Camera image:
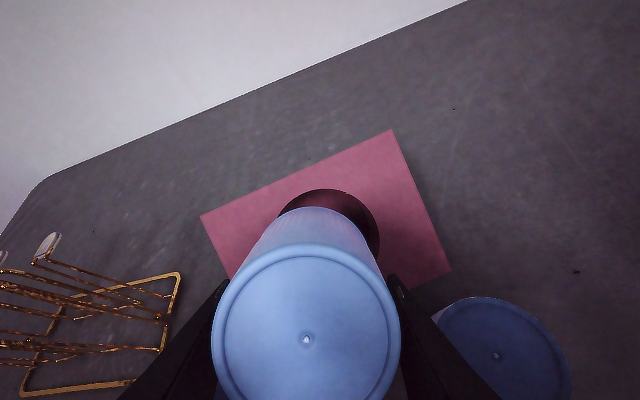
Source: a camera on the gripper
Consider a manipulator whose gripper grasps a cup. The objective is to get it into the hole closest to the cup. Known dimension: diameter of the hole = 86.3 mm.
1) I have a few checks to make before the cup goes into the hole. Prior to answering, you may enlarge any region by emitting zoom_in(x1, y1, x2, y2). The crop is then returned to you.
zoom_in(130, 100, 430, 400)
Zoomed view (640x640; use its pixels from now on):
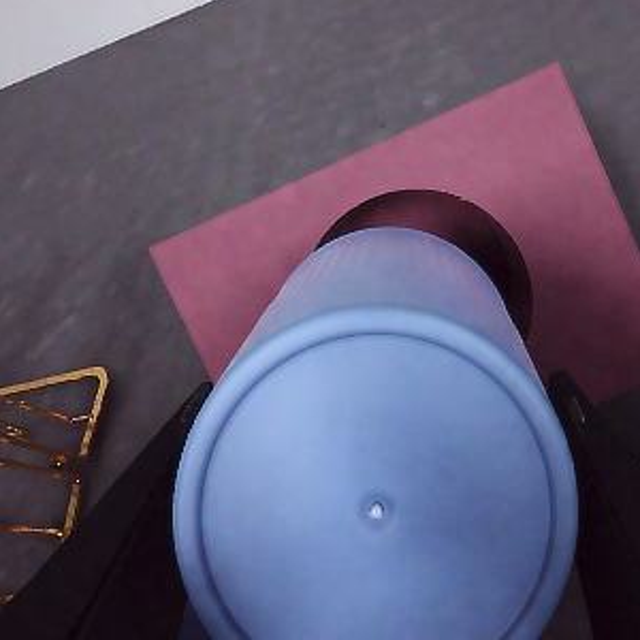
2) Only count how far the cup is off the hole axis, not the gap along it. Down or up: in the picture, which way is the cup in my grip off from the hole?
down
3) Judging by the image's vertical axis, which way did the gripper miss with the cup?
Down
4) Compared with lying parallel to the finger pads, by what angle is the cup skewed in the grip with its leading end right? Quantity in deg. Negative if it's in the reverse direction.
-1
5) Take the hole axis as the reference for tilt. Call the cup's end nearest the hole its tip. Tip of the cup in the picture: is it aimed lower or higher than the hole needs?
lower
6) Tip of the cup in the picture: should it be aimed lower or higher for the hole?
higher
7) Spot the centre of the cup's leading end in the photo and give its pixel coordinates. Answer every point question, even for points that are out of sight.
(389, 351)
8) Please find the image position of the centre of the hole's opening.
(416, 305)
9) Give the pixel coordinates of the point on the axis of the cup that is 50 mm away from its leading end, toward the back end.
(385, 394)
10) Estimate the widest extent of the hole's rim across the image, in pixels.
232 px
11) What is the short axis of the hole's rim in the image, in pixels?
227 px
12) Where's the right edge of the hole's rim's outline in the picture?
(532, 305)
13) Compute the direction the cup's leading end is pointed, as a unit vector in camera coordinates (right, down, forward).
[-0.01, 0.05, 1.00]
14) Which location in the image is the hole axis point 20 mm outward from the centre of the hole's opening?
(418, 319)
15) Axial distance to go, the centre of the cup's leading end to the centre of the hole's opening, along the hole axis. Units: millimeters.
Hard to tell from nearly end-on: about 13 to 34 mm. A side view would help.
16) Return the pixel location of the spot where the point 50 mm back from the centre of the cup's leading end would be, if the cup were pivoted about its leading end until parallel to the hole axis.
(384, 416)
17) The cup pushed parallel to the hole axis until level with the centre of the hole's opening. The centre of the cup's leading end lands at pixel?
(390, 335)
